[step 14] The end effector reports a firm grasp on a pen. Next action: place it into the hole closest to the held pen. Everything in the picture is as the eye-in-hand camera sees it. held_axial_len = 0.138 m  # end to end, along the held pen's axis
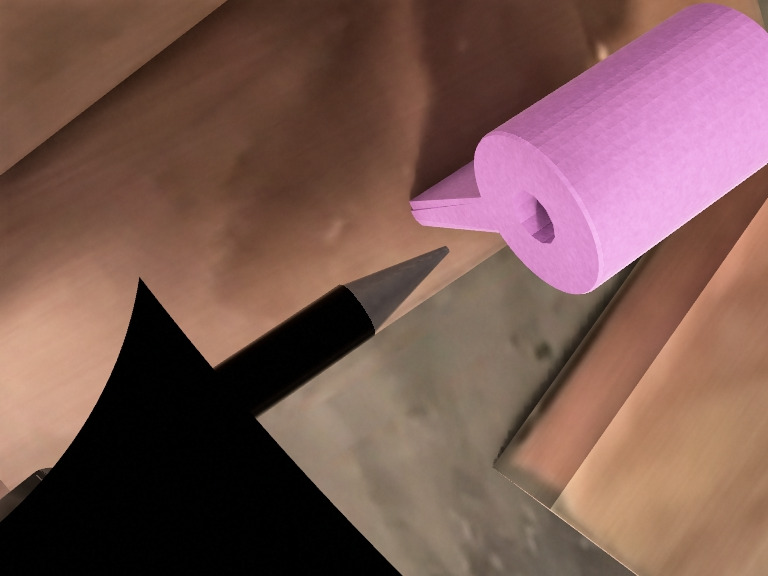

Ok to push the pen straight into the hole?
No. Move the pen 2.9 mm down in the image and 10.0 mm away from the camera. Then guide it straight in.

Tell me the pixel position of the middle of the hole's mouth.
(532, 216)

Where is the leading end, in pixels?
(447, 249)

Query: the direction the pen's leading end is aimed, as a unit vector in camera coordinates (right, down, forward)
[0.80, -0.54, 0.25]

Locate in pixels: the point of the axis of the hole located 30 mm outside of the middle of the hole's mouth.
(361, 333)

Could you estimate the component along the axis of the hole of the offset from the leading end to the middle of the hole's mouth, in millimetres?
17.0 mm

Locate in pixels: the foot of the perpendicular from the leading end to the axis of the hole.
(438, 281)

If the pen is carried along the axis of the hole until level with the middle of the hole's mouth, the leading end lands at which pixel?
(548, 180)
